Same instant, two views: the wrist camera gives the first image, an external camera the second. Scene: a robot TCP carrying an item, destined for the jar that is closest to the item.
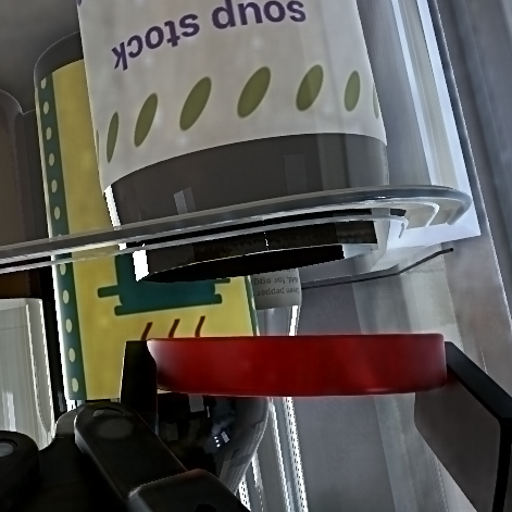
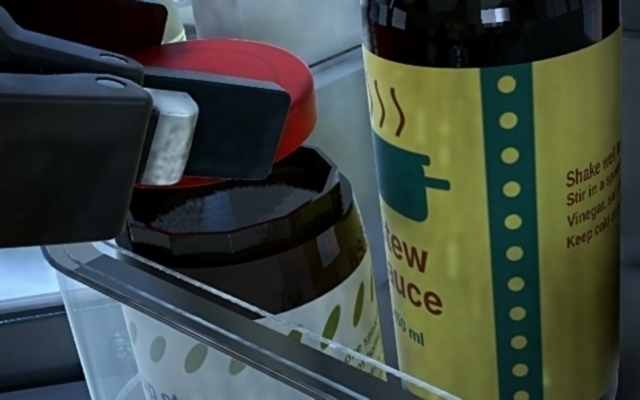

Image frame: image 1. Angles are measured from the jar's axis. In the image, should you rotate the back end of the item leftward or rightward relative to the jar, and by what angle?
Rightward, 5°
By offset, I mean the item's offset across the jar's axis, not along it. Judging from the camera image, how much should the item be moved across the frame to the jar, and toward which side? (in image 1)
4.7 mm toward the left
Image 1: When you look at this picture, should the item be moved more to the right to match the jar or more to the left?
left
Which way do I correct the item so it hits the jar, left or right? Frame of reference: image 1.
left
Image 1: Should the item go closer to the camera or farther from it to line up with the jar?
Farther
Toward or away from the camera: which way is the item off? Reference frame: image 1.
Toward the camera
